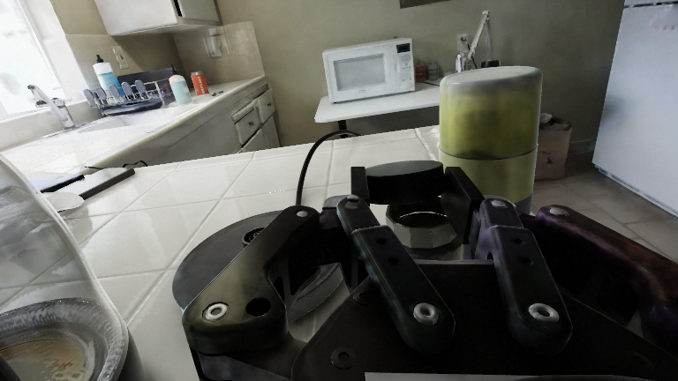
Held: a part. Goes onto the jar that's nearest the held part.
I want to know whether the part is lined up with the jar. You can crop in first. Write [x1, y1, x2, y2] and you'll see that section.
[310, 110, 500, 300]
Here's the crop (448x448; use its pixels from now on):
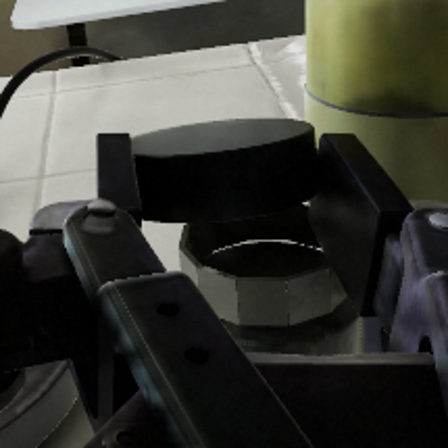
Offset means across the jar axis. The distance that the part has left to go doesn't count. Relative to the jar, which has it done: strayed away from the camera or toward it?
away
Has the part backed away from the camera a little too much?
Yes
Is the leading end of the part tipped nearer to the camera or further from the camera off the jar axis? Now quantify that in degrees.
nearer, 12.8°
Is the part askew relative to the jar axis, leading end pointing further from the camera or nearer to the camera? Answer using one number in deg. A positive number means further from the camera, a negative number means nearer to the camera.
-12.8
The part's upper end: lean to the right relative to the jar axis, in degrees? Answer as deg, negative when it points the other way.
-1.8
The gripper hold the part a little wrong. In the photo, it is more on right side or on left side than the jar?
Left side
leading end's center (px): [216, 197]
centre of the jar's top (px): [264, 235]
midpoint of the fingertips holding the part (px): [217, 173]
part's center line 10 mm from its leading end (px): [212, 154]
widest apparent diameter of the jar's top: 174 px
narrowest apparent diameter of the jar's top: 84 px
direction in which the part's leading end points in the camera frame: [0.14, 0.97, 0.21]
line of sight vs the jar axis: 60.5°
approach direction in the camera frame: [0.15, 0.90, 0.42]
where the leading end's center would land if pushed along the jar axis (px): [219, 233]
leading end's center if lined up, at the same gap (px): [262, 198]
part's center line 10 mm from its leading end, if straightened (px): [213, 157]
